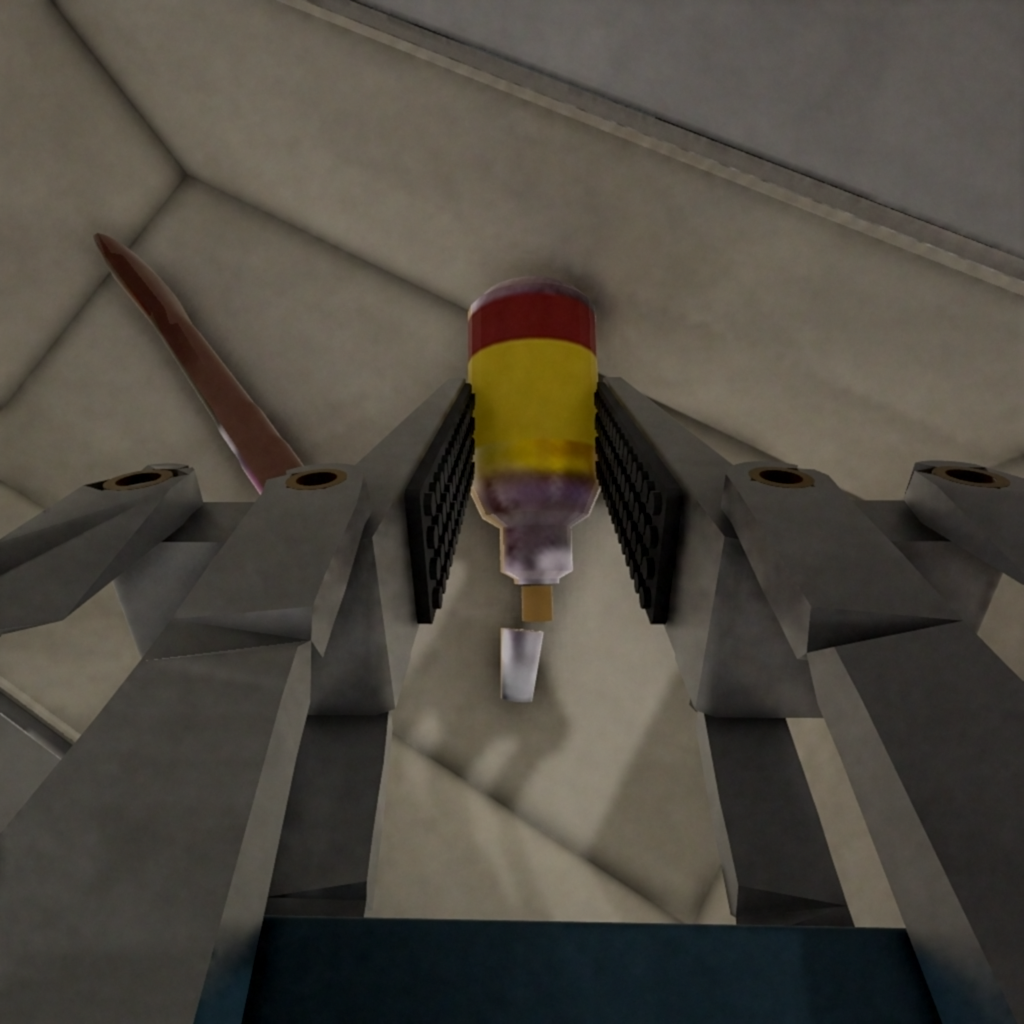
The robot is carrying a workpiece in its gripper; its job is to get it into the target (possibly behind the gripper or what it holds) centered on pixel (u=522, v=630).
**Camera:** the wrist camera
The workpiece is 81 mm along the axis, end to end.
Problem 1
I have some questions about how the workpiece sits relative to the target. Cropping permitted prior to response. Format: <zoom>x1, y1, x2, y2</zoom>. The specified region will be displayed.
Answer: <zoom>470, 480, 660, 670</zoom>
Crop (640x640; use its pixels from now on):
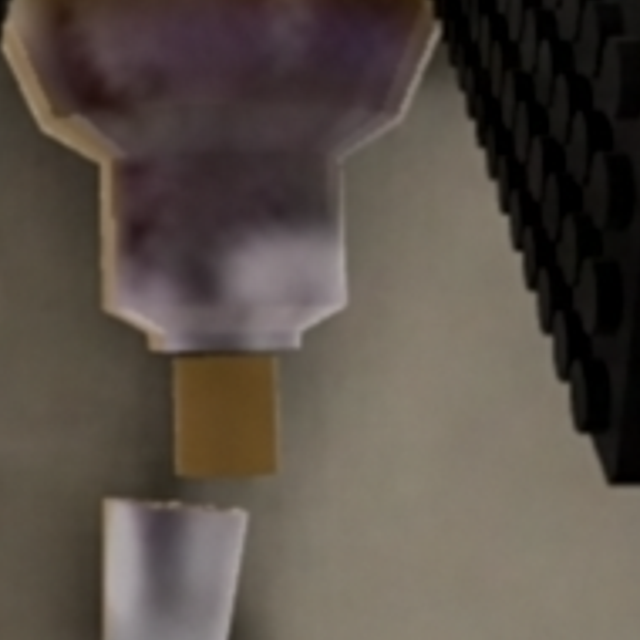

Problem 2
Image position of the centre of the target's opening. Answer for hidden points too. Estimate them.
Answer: (175, 506)

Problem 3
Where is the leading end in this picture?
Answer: (228, 473)

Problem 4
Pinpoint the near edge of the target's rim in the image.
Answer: (174, 508)

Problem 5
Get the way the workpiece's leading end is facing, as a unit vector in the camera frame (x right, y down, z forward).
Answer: [0.02, 0.99, -0.12]

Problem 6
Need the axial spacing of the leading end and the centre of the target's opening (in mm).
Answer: 2.8 mm

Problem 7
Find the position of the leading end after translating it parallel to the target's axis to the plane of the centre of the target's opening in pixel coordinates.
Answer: (225, 513)

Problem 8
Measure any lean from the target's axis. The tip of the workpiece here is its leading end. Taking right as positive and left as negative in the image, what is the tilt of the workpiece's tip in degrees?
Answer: 6°

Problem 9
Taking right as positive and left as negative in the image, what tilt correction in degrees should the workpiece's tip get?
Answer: -6°

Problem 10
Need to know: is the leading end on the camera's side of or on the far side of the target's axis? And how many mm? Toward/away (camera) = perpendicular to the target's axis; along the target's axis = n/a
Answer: Unclear from this view: somewhere between 18.0 mm to the camera's side and 7.0 mm to the far side. I'd look again from closer, or from another side.

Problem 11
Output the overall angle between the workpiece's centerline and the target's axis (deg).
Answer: 7°
